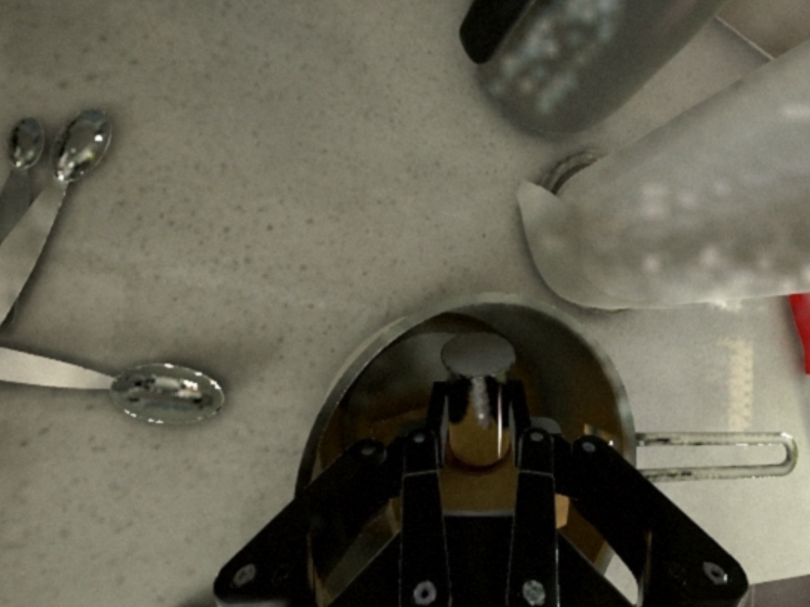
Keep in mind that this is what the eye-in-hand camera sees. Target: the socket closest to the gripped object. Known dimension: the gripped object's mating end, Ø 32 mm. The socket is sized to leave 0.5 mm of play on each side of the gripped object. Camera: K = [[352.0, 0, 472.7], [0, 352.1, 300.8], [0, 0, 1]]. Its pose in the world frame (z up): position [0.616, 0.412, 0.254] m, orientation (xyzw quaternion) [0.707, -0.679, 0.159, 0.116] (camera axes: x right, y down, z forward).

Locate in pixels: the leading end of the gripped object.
(479, 441)
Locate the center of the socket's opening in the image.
(476, 446)
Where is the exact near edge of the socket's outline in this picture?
(476, 472)
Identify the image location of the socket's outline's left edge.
(445, 447)
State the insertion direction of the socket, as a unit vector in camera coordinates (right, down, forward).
[0.03, 0.92, 0.40]
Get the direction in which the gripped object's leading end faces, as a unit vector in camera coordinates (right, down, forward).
[0.02, 0.88, 0.47]
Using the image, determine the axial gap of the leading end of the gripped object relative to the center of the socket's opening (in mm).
3.5 mm
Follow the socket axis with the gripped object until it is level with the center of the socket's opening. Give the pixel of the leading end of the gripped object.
(479, 446)
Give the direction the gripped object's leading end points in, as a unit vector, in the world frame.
[-0.85, -0.24, -0.47]
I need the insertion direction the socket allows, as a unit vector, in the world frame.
[-0.89, -0.22, -0.41]
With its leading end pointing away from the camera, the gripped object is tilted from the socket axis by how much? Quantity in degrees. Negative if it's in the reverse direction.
4
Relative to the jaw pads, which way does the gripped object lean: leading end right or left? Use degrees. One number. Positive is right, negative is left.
0
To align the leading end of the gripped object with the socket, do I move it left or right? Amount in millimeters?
Left, 2.1 mm
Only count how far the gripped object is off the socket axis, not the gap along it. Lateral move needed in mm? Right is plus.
-2.1 mm
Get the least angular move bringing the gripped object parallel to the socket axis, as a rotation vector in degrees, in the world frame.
[0, 4, -1]
